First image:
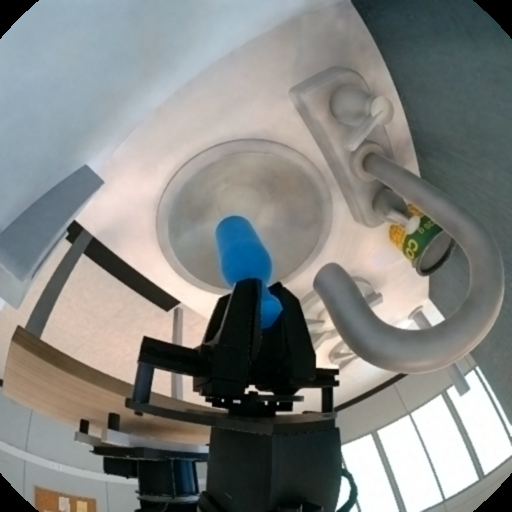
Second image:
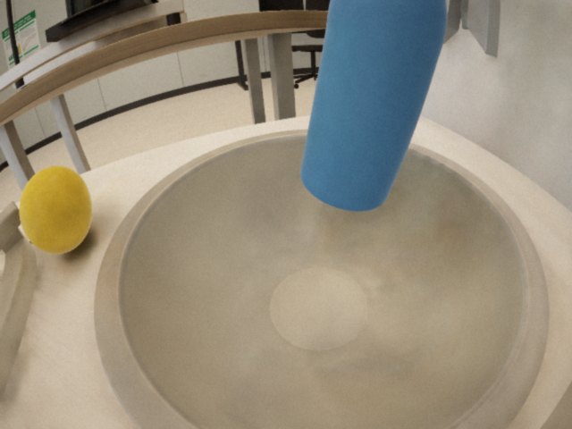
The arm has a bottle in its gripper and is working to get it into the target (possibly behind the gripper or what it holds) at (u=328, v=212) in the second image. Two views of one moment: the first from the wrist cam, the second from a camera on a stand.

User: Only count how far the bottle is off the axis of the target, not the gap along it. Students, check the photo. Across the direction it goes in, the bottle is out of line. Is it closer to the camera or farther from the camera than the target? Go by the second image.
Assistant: Farther

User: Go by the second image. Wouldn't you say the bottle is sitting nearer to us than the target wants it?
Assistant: No

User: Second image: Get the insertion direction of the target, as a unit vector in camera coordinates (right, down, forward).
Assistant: [0.07, 0.77, 0.63]

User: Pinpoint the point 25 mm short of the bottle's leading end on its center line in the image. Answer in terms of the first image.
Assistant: (238, 245)

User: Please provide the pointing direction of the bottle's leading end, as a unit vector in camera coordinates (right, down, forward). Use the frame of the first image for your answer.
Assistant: [-0.21, -0.44, 0.87]

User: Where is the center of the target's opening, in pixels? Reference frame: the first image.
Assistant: (249, 233)

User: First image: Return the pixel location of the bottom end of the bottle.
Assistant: (234, 233)

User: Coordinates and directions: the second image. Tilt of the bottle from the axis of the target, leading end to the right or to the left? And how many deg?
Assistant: 11° left

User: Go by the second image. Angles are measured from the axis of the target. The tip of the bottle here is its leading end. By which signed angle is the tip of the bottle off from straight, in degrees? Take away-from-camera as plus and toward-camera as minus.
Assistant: +3°

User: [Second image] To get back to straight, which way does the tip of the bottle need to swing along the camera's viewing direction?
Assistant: Toward the camera

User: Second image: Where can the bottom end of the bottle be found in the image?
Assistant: (344, 182)

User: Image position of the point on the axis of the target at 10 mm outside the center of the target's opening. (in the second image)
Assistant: (330, 186)

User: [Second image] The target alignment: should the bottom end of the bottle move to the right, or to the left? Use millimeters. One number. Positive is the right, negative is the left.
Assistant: -5

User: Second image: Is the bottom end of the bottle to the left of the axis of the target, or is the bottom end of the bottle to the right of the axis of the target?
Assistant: right

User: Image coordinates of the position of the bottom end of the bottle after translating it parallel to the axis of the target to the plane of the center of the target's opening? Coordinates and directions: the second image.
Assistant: (343, 190)

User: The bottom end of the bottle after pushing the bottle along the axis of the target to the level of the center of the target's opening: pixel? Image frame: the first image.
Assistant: (233, 231)

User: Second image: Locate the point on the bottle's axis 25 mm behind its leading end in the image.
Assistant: (363, 117)

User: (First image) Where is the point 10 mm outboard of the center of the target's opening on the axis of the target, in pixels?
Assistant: (251, 239)

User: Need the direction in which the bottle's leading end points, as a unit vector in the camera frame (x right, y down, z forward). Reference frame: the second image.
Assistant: [-0.11, 0.71, 0.69]
